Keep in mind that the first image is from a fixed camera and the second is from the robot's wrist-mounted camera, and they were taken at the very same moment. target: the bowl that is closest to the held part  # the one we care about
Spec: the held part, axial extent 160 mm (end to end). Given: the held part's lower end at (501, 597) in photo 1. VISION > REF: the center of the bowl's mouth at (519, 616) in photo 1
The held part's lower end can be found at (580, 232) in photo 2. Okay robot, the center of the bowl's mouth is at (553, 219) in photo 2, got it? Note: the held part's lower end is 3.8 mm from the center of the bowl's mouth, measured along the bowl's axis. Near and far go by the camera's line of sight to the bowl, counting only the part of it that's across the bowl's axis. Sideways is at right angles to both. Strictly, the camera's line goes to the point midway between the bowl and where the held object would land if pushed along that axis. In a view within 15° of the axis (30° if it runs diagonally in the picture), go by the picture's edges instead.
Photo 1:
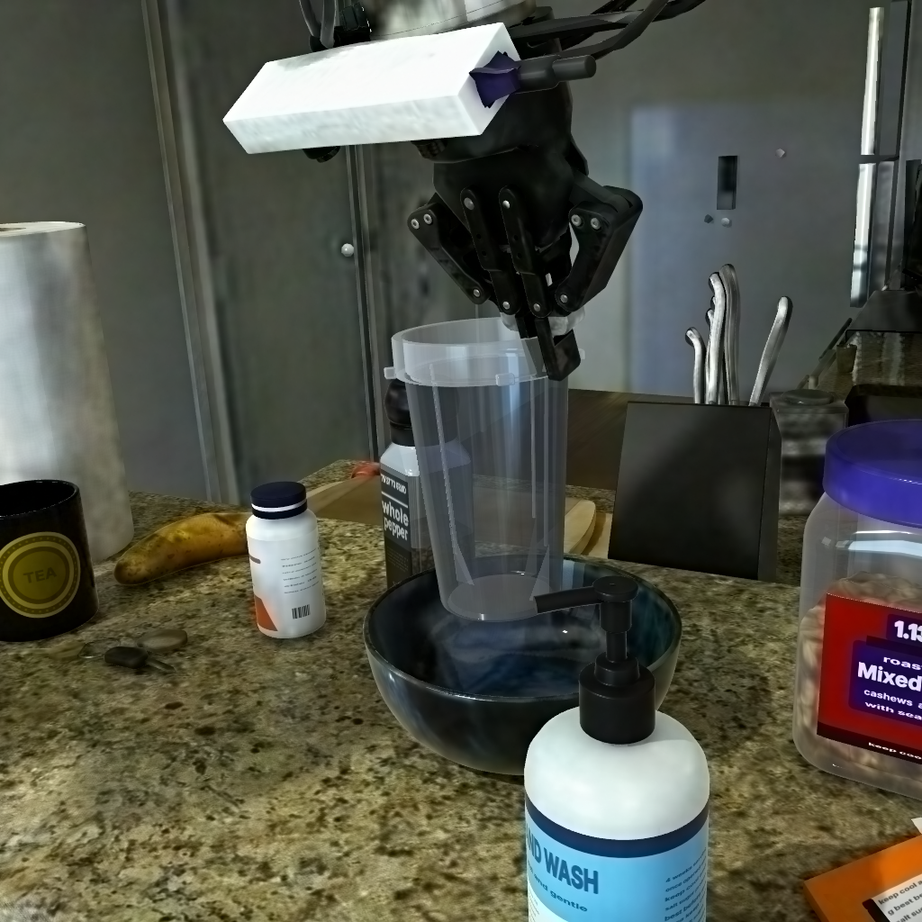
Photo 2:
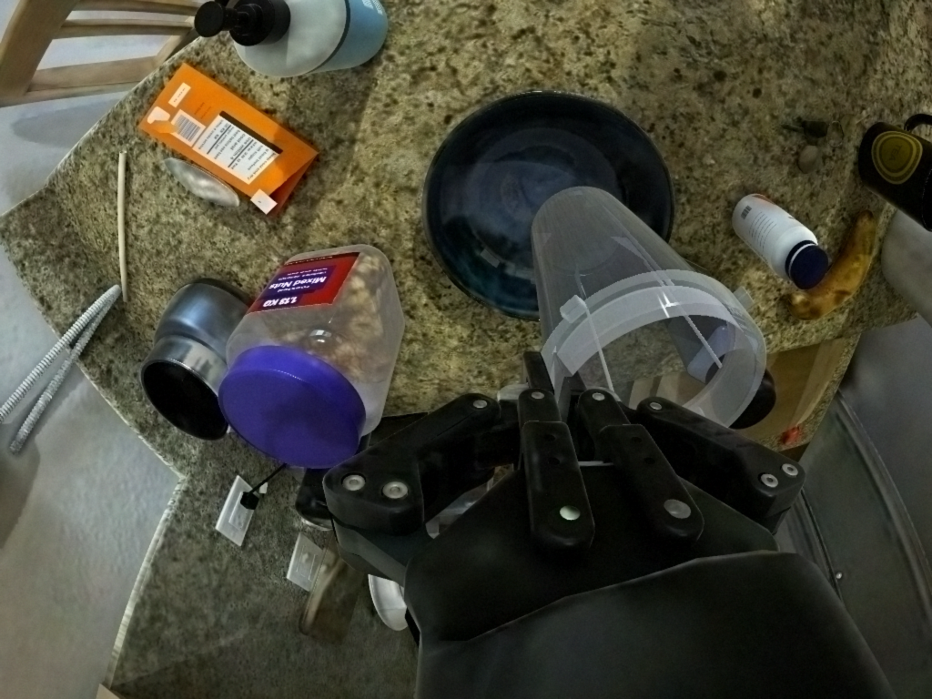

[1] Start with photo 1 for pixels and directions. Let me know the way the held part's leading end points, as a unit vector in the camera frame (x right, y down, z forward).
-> [0.07, 0.96, 0.26]
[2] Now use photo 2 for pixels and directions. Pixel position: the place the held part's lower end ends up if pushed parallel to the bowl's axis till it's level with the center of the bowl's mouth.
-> (579, 230)
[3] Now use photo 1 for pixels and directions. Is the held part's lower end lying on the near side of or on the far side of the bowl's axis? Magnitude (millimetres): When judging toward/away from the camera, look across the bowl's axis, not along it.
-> 18 mm to the far side
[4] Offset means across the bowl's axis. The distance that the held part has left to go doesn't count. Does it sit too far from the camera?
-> Yes.
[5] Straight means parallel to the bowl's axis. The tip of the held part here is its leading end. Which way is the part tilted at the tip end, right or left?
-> Right
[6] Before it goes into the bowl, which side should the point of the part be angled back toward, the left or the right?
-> It should be angled back toward the left.
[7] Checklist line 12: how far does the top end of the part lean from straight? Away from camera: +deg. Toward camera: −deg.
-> 2°
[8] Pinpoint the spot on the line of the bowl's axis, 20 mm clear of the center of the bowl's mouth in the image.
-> (518, 585)
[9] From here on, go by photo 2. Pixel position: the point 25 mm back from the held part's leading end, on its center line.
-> (588, 248)
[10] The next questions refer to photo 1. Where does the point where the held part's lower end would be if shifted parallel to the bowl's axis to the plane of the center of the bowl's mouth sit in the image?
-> (501, 603)
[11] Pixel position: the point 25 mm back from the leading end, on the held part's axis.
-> (498, 558)
